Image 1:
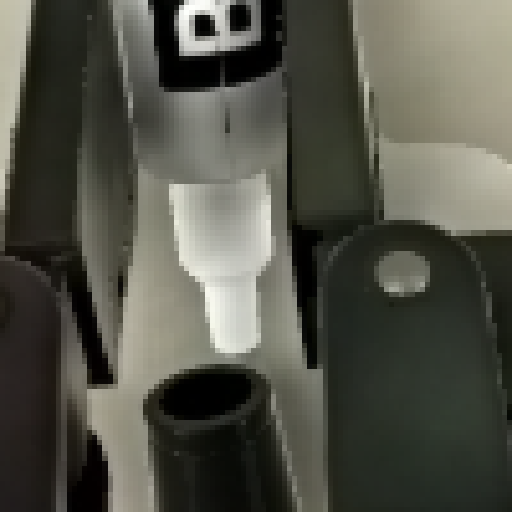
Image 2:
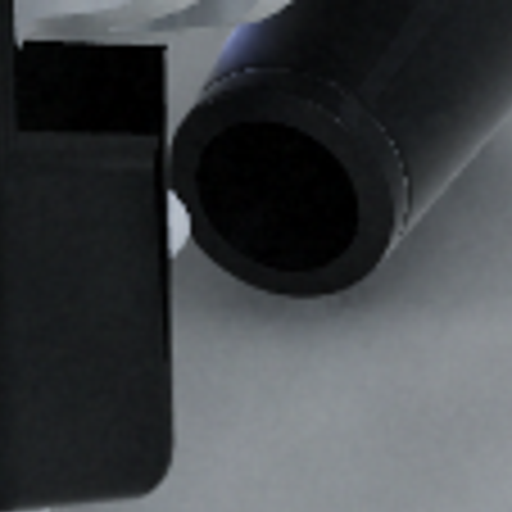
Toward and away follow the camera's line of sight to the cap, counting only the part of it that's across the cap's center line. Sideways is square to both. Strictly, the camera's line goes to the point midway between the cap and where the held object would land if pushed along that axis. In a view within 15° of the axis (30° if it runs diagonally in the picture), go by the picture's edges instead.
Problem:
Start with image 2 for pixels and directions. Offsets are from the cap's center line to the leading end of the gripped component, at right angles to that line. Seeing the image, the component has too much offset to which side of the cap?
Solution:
The left
